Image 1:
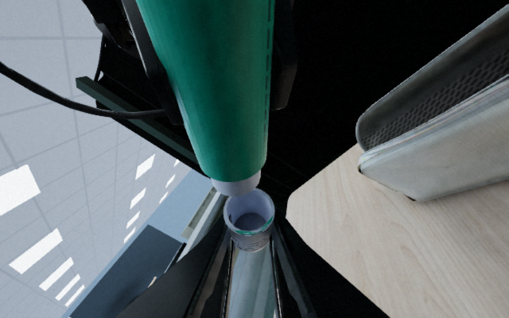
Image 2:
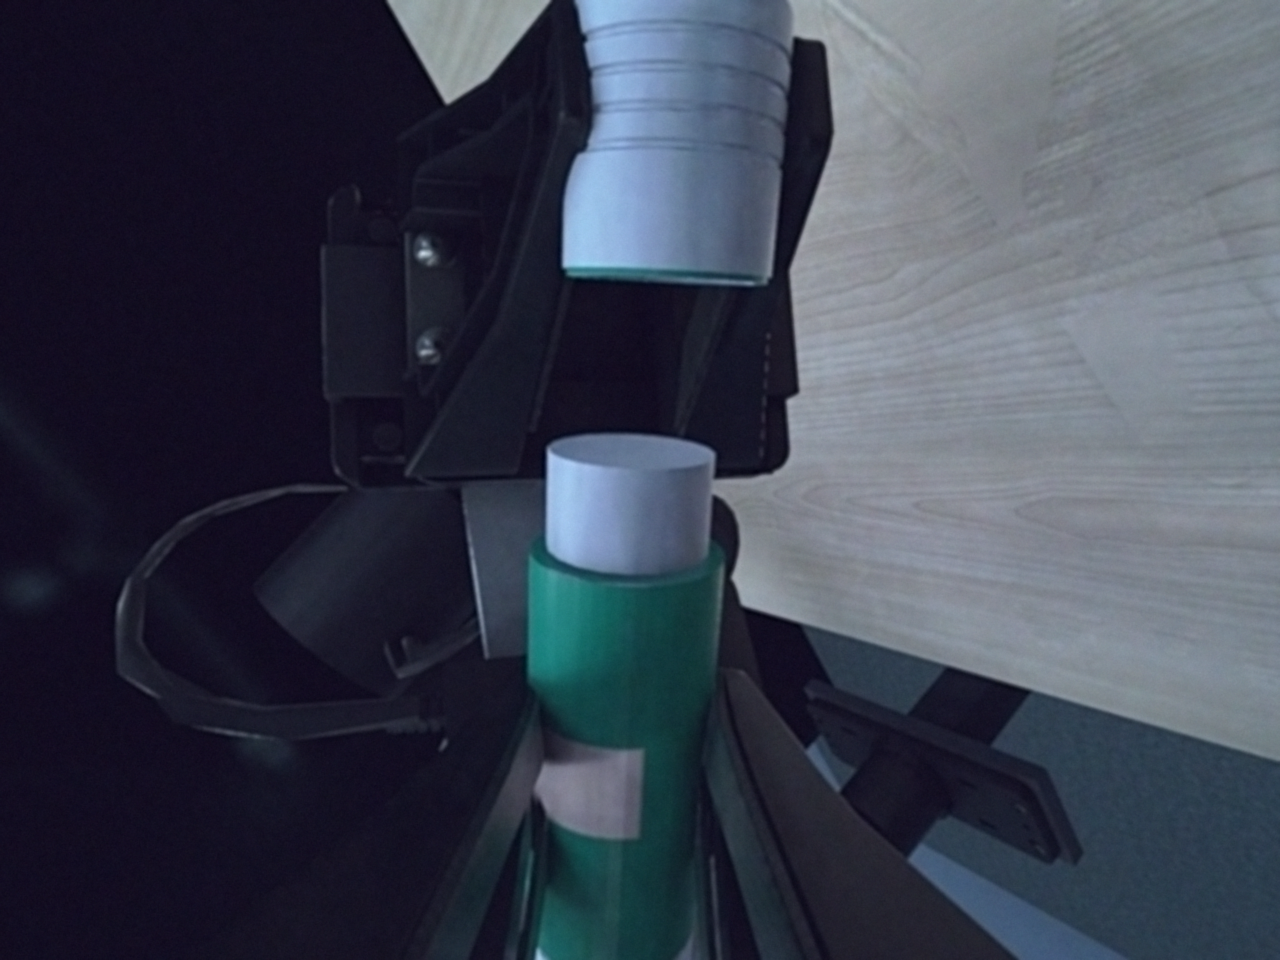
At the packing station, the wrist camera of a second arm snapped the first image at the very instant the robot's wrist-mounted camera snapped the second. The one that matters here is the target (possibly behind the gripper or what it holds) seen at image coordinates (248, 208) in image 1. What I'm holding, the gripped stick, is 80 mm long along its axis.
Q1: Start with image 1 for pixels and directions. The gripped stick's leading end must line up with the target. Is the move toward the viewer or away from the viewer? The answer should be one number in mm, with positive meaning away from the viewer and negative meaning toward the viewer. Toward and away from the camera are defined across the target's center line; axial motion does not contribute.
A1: -5.4
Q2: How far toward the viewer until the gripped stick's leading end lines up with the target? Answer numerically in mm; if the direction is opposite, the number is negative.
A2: 5.4
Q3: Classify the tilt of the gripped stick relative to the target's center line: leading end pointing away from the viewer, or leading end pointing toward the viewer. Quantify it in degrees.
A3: 0 degrees
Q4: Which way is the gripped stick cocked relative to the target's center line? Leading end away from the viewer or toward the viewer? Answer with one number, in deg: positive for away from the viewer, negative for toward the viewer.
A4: 0
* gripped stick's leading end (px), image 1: [236, 175]
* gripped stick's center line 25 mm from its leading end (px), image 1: [228, 125]
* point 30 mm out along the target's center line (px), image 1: [245, 169]
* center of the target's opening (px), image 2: [666, 279]
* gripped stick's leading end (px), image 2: [632, 449]
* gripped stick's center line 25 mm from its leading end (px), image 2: [623, 641]
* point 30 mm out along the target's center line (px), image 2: [653, 517]
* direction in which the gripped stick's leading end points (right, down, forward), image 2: [0.05, -0.97, -0.24]
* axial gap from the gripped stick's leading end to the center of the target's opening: 19.9 mm
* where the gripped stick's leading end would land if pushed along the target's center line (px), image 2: [639, 277]
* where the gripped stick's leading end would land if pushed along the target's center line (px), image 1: [239, 199]
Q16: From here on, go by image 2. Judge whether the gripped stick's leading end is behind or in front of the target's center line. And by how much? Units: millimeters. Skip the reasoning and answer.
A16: in front, 5.9 mm
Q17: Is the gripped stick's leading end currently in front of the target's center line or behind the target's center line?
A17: in front
